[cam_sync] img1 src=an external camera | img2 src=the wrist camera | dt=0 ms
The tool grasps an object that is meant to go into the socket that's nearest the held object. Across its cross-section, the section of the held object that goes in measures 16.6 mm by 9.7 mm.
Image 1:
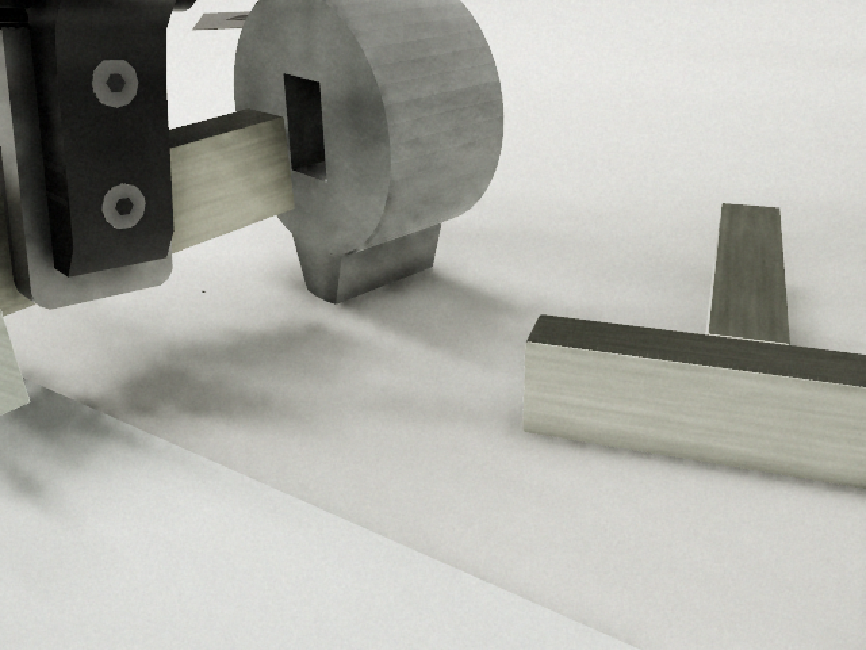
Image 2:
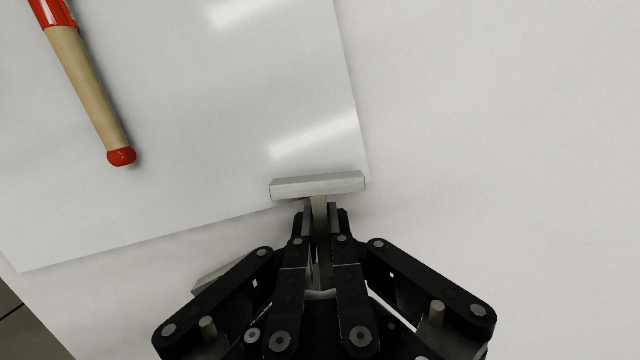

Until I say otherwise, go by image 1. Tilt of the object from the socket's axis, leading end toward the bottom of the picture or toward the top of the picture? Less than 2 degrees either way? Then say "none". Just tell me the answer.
up
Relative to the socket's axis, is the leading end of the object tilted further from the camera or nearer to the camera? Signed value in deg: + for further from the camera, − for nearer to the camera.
3
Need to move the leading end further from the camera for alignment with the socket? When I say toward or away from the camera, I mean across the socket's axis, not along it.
no
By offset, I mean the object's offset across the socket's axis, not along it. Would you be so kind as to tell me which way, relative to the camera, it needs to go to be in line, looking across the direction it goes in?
Toward the camera
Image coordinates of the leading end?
(273, 158)
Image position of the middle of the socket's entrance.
(305, 128)
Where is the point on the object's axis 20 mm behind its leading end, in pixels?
(175, 189)
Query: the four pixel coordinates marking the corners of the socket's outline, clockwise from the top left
(283, 73), (319, 81), (326, 182), (291, 169)
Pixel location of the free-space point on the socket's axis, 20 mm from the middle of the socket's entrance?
(206, 150)
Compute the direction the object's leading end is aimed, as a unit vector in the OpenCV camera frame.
[0.68, -0.38, 0.63]
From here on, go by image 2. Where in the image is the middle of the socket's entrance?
(327, 282)
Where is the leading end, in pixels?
(326, 269)
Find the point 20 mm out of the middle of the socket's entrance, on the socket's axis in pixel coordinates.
(326, 258)
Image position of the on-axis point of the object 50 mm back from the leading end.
(319, 205)
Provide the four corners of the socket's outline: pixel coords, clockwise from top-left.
(319, 274), (334, 273), (335, 290), (319, 291)
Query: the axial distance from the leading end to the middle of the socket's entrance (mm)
7.3 mm
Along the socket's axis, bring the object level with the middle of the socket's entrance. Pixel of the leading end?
(327, 278)
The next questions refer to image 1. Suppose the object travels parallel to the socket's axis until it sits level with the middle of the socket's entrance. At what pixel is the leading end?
(306, 150)
